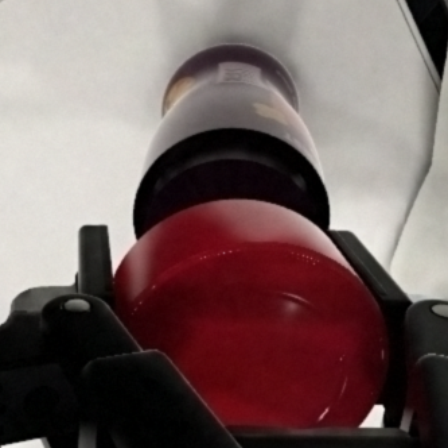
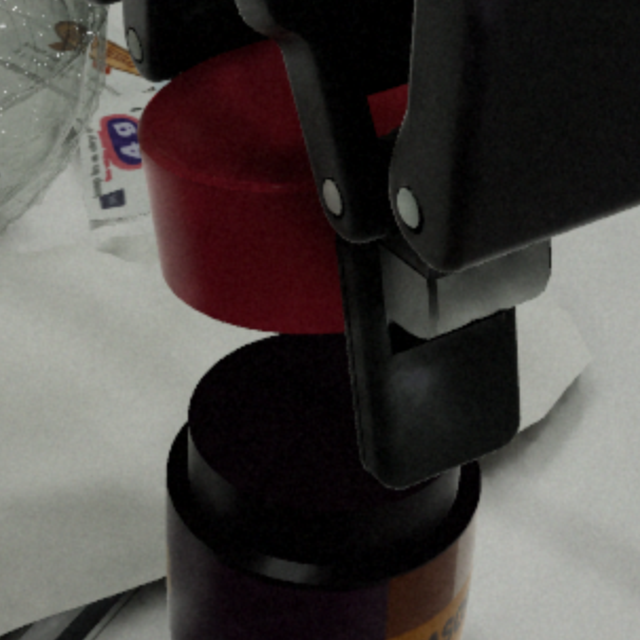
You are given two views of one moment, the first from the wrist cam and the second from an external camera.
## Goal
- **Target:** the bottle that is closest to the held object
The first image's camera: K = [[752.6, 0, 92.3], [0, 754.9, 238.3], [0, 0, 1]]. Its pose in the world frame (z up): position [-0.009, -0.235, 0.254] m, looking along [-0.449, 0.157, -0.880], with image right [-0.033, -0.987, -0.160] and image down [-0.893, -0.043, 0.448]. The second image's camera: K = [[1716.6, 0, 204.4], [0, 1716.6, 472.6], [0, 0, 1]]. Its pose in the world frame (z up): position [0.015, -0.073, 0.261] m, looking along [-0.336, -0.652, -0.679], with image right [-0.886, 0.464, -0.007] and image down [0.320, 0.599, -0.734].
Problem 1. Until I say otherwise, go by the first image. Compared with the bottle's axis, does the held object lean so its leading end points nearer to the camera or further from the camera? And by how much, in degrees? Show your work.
Leading end at (227, 313)
20 mm back along its center line: (247, 368)
If it were straight, that would be at (227, 373)
The difference has a component of 4.4 px nearer to the camera
At about 4.58 px/mm, that's 4.4 / 4.58 = 1.0 mm
Its tail end leans asin(1.0 / 20) = 3° that way, so its leading end points further from the camera
Answer: Further, 3 degrees
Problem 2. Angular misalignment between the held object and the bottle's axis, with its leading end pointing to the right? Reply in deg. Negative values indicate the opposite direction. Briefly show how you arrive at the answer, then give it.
Leading end at (227, 313)
20 mm back along its center line: (247, 368)
If it were straight, that would be at (227, 373)
The difference has a component of 19.8 px to the right
At about 5.7 px/mm, that's 19.8 / 5.7 = 3.5 mm
Its tail end leans asin(3.5 / 20) = 10° that way, so its leading end points to the left
Answer: -10
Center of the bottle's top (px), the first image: (229, 241)
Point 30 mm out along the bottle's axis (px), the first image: (229, 307)
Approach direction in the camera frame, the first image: [0.16, -0.45, 0.88]
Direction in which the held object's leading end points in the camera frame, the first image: [-0.01, -0.40, 0.92]
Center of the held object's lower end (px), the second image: (337, 241)
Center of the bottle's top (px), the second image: (325, 415)
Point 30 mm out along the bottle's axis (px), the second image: (334, 253)
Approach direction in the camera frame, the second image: [0.01, 0.73, 0.68]
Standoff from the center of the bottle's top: 32.1 mm
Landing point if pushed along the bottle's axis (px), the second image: (327, 416)
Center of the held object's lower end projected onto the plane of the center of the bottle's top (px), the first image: (227, 241)
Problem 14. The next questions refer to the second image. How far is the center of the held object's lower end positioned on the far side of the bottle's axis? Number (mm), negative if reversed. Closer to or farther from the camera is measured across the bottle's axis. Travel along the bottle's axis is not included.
-0.2
